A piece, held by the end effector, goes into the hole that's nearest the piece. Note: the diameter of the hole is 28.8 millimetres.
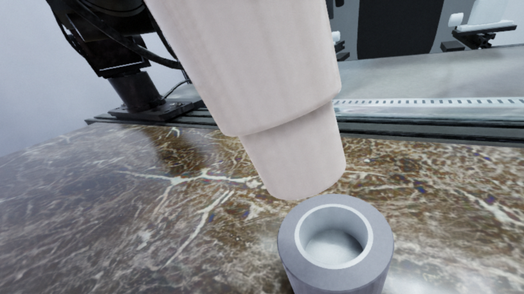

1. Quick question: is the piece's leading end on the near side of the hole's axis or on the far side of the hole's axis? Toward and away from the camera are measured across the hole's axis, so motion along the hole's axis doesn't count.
near side
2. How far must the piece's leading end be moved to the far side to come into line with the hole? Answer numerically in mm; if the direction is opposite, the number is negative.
2
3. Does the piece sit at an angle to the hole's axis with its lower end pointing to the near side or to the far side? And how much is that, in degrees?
near side, 7°
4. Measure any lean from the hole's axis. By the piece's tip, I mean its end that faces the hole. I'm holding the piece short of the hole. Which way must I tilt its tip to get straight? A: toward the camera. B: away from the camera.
B
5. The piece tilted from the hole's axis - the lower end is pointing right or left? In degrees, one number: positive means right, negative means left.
11
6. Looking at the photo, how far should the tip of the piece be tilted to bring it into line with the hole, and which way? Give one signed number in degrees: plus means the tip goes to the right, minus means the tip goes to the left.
-11°
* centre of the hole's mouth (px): (332, 231)
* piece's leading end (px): (306, 175)
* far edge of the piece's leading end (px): (306, 157)
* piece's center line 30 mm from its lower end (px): (265, 67)
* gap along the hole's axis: 33 mm
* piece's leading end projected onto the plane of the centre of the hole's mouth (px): (315, 237)
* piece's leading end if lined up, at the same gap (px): (328, 168)
